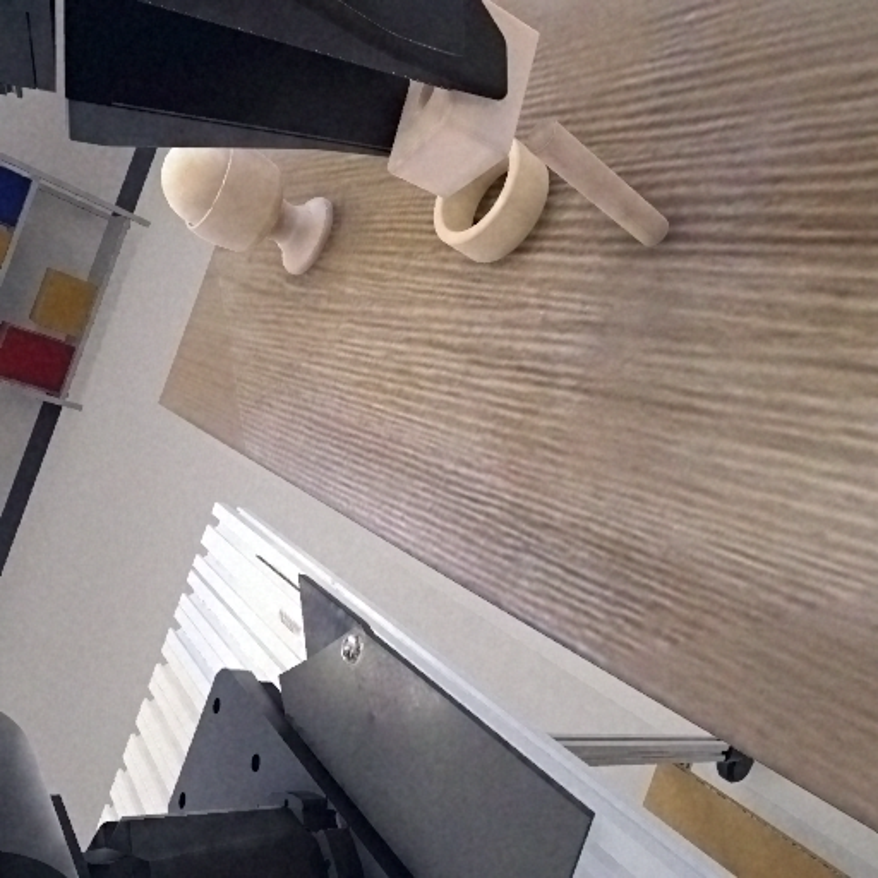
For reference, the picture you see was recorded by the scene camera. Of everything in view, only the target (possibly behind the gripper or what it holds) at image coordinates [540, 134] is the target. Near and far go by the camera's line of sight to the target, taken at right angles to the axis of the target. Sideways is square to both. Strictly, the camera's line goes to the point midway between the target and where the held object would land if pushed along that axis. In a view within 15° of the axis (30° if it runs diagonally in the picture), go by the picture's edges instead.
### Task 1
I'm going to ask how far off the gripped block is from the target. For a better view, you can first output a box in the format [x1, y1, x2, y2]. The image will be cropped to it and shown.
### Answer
[350, 0, 640, 290]
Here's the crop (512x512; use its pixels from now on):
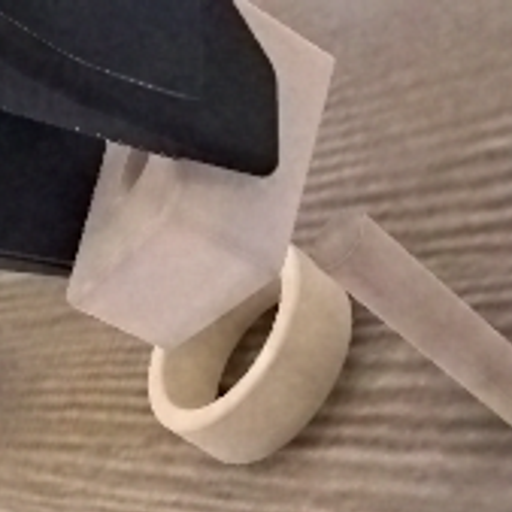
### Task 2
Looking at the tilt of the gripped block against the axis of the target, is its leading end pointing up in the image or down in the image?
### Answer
Up
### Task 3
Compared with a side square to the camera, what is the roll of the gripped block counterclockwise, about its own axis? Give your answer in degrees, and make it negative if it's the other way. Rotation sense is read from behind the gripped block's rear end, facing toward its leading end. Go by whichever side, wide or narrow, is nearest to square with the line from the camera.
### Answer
35
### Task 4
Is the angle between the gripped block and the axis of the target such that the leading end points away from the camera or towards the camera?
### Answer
Towards
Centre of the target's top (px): [336, 236]
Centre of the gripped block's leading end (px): [245, 217]
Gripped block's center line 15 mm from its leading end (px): [141, 159]
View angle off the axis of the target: 56°
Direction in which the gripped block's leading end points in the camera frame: [0.86, 0.28, 0.42]
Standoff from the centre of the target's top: 13.4 mm
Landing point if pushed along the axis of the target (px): [314, 272]
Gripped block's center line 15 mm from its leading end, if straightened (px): [158, 147]
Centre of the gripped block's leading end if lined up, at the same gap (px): [267, 178]
